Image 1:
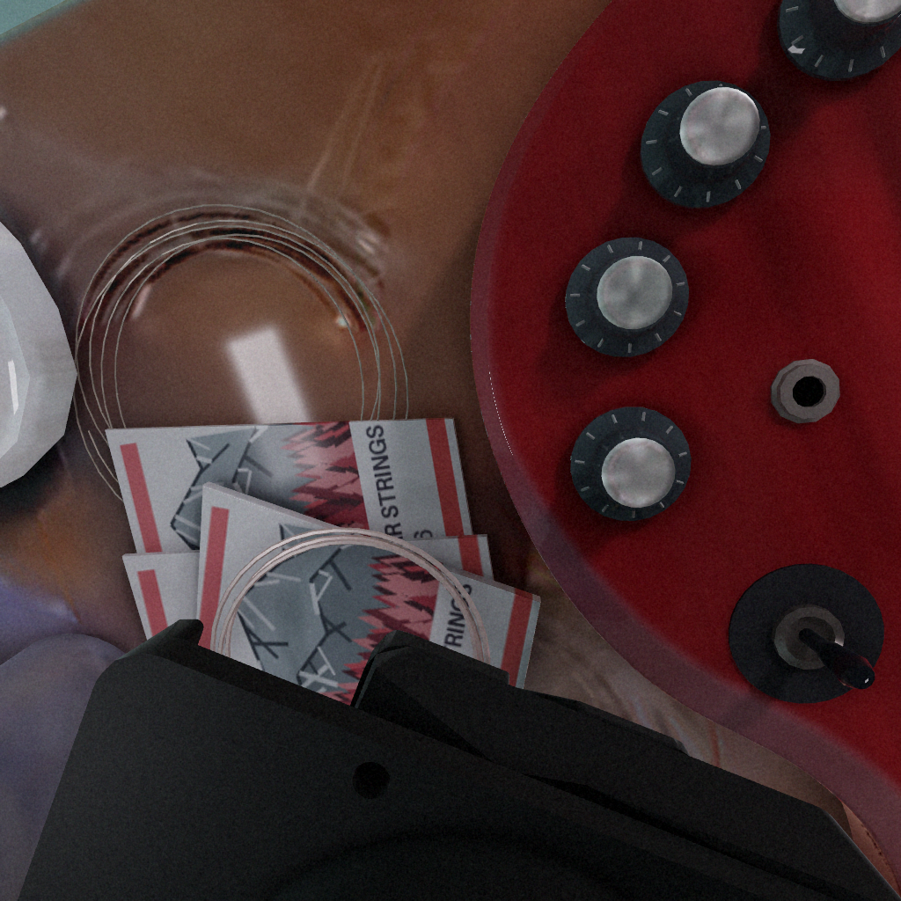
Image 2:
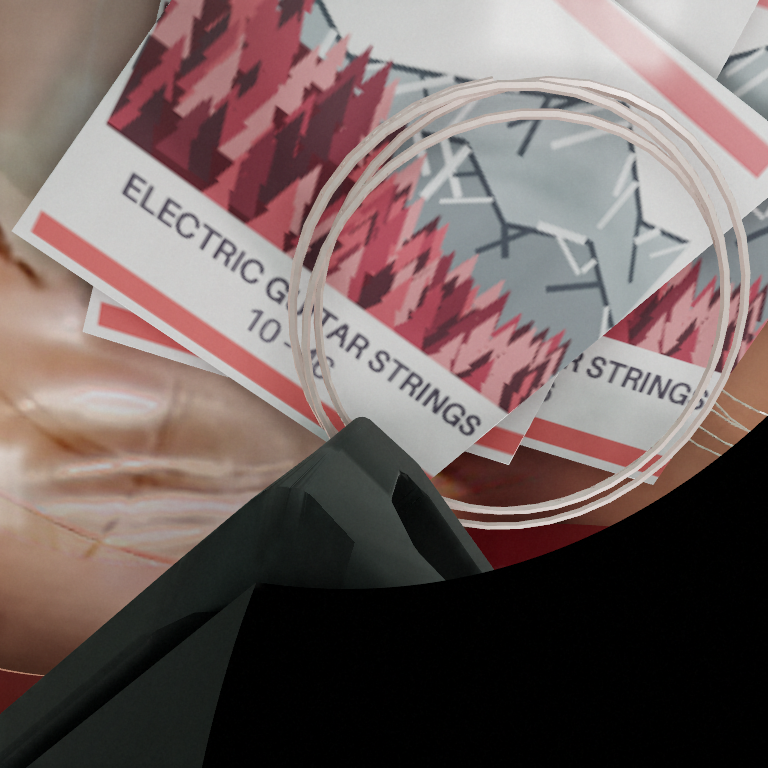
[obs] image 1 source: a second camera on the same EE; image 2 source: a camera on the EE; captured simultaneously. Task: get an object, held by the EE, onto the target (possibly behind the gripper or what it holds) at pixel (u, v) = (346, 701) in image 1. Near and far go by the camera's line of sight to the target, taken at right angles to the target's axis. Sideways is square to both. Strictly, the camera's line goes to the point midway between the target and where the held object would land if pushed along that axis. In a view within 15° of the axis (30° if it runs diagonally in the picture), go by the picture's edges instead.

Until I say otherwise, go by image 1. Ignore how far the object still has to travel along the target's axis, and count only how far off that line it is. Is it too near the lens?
Yes
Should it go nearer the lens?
No
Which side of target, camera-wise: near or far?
Near.
